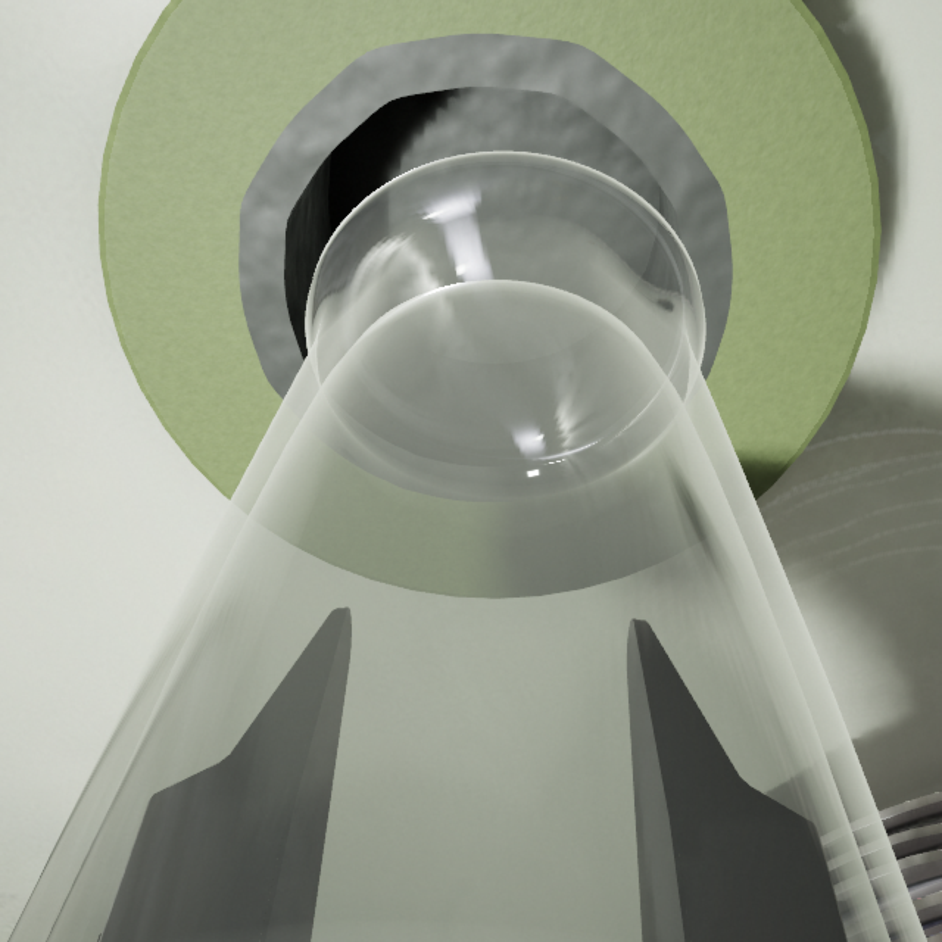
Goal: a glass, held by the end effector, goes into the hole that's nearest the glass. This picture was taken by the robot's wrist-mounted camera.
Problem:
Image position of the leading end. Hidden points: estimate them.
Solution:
(504, 325)

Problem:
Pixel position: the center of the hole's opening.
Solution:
(482, 292)

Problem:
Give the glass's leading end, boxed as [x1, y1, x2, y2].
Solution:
[315, 147, 696, 465]

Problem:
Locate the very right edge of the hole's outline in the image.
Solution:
(684, 311)

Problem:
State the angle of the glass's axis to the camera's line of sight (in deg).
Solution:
35°

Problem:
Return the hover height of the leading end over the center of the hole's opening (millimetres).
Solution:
5.2 mm

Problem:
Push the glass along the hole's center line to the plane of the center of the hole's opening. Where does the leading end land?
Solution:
(505, 311)

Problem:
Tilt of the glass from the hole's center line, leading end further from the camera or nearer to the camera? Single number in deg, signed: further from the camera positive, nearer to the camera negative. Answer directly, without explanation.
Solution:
-12

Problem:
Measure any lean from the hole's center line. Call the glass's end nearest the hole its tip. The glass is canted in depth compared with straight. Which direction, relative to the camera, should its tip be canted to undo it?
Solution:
Away from the camera

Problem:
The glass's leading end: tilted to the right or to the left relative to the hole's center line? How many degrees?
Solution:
Left, 1°

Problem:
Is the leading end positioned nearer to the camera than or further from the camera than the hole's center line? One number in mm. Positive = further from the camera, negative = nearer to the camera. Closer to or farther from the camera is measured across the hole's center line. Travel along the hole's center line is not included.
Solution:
2.7

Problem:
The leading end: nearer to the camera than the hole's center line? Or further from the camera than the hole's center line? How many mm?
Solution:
Further, 2.7 mm

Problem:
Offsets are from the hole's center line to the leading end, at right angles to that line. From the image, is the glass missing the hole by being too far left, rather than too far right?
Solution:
No

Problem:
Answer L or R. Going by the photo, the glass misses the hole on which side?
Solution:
R

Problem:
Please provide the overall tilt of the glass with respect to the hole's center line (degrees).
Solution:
12°
